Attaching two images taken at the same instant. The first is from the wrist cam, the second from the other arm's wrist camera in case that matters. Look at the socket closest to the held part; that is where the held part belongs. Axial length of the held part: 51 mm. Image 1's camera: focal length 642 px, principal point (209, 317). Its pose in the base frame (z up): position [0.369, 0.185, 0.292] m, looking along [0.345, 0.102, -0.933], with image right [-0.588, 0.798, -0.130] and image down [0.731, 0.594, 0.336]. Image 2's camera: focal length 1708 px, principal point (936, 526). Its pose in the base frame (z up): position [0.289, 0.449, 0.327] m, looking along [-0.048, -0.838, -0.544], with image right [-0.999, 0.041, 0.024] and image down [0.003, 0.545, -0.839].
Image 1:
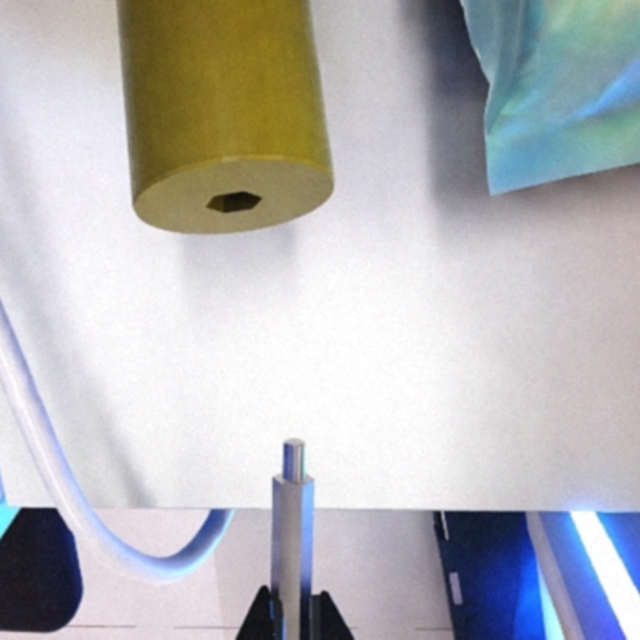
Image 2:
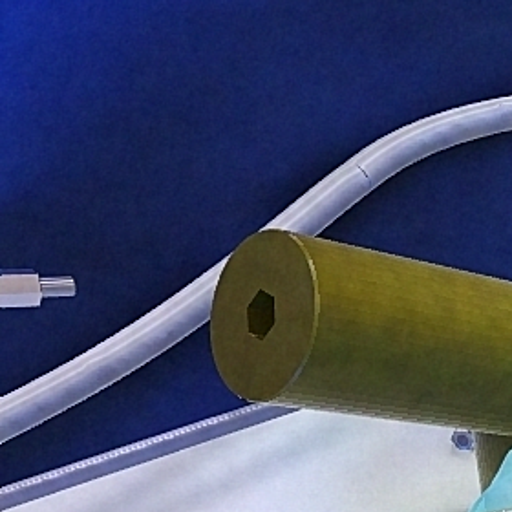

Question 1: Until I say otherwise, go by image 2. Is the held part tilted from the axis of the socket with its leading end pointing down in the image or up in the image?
up
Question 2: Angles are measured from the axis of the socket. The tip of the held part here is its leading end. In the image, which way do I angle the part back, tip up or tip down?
Tip down
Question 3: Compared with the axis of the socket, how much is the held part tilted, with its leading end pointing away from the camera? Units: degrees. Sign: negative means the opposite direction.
-12.2
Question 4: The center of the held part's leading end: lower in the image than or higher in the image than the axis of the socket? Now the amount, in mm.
lower, 0.6 mm
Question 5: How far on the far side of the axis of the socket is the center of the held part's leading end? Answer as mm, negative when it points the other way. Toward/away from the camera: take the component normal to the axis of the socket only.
-4.6
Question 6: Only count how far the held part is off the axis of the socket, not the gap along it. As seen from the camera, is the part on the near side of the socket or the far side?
near
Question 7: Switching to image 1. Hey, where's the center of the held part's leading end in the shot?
(294, 440)
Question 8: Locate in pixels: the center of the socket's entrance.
(233, 202)
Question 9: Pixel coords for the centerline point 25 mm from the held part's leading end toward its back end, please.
(290, 618)
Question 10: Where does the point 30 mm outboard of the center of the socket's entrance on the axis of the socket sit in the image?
(256, 411)
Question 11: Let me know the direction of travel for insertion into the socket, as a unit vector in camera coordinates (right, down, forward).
[-0.10, -0.98, 0.18]
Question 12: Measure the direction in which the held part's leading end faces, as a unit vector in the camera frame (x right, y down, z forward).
[0.01, -0.99, -0.11]
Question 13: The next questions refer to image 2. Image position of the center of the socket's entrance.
(261, 315)
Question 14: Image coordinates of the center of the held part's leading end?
(73, 285)
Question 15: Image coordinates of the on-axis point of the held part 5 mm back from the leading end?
(36, 287)
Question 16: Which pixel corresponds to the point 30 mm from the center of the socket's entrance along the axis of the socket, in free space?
(85, 283)
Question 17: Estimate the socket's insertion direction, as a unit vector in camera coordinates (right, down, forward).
[0.56, 0.06, 0.83]
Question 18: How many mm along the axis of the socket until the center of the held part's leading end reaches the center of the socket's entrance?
34.3 mm
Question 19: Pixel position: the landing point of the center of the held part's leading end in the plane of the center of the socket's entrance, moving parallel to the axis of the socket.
(276, 321)
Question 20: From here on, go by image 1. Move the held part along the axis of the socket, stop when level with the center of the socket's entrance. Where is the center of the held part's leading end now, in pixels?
(265, 196)
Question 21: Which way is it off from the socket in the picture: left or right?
Right
